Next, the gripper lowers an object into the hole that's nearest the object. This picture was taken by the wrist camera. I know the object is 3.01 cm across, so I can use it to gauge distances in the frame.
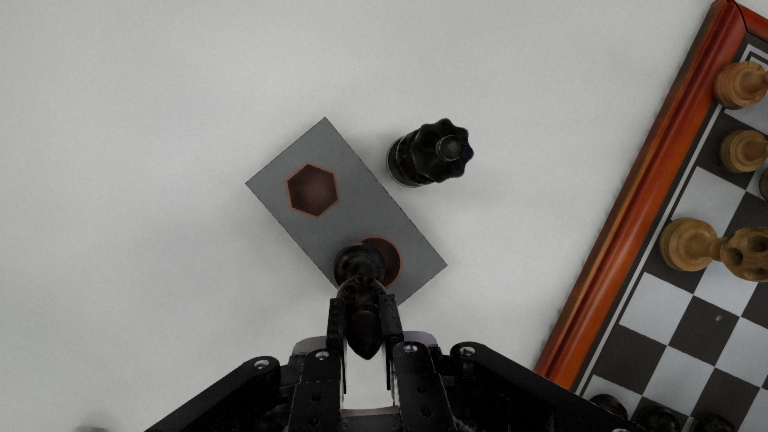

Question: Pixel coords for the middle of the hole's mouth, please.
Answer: (374, 263)
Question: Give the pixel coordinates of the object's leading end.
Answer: (359, 266)
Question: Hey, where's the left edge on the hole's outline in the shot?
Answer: (348, 263)
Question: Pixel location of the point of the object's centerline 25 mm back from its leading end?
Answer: (360, 285)
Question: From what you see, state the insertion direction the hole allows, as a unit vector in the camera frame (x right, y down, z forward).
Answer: [-0.06, -0.08, 0.99]
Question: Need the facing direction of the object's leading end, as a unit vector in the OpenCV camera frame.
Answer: [-0.07, -0.27, 0.96]
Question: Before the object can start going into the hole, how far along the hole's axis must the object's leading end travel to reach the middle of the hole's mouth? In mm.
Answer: Hard to tell from nearly end-on: probably 0 to 18 mm. A look from the side would settle it.
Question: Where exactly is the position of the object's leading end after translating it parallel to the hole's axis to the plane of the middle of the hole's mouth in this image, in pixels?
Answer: (359, 264)
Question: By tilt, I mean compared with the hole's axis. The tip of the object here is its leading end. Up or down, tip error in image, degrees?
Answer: Up 11°
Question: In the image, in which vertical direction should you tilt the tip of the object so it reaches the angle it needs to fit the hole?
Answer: Down
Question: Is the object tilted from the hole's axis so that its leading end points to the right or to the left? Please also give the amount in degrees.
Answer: 1° left
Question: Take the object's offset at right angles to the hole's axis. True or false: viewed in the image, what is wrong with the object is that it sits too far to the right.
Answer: False
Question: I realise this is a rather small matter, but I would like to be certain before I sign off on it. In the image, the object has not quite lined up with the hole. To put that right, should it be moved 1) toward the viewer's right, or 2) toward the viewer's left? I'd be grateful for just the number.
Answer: 1
